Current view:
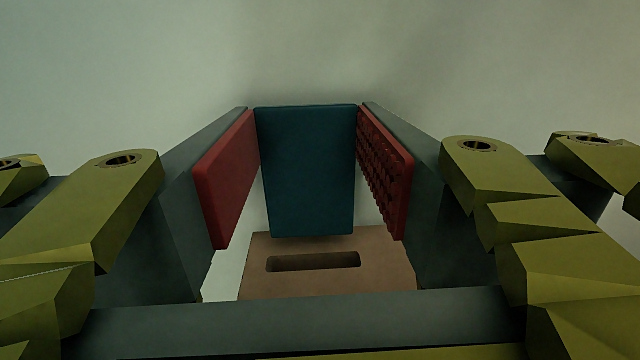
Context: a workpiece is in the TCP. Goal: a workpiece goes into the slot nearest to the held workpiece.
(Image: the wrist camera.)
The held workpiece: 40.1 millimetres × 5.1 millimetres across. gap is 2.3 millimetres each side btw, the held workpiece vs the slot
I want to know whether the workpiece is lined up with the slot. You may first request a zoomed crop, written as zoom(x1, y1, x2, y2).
zoom(170, 90, 440, 360)
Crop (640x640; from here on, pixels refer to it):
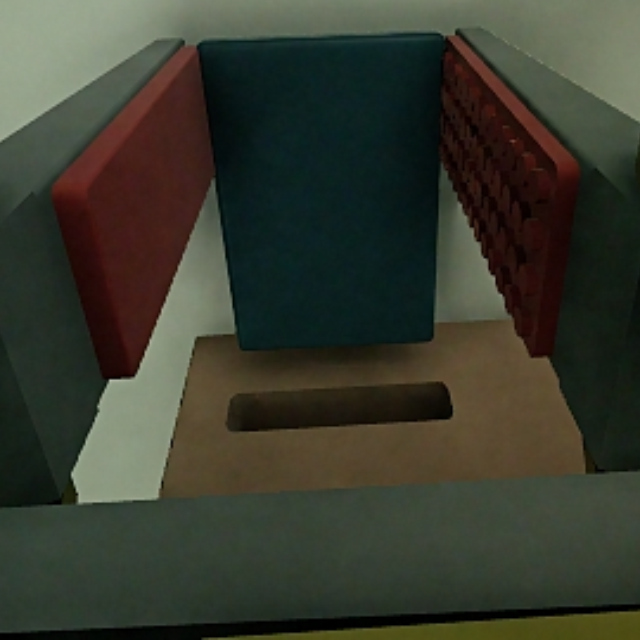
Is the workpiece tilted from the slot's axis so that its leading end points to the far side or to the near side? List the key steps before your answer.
If it were straight, the workpiece would be seen about 46° from end-on
It's seen about 51° from end-on
Its tail end leans 51 - 46 = 5° to the far side, so its leading end points to the near side
Answer: near side
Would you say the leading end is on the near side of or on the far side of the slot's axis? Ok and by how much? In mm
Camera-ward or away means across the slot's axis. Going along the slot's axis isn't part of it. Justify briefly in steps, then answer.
Leading end at (336, 341), slot at (339, 406)
Gap along the axis ≈ 7.6 mm
Pushed straight in, it lands at (338, 367)
Its miss has a component of 38.2 px to the far side
Scale that way ≈ 3.73 px/mm
Offset = 38.2 / 3.73 = 10.2 mm
Answer: far side, 10.2 mm
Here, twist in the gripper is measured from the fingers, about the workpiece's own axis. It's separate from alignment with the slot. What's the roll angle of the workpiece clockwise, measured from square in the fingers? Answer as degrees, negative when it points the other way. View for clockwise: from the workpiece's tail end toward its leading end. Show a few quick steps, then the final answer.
Across its leading end, its midline runs from (239, 346) to (433, 337)
Square in the fingers, that would run from (239, 346) to (433, 337)
So it's rolled about 0°
Answer: 0
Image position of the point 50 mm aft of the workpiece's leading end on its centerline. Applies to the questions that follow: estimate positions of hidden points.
(324, 108)
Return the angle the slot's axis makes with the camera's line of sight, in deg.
40 degrees
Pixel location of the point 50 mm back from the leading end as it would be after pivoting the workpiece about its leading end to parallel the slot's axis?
(323, 118)
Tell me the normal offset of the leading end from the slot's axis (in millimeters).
10.2 mm
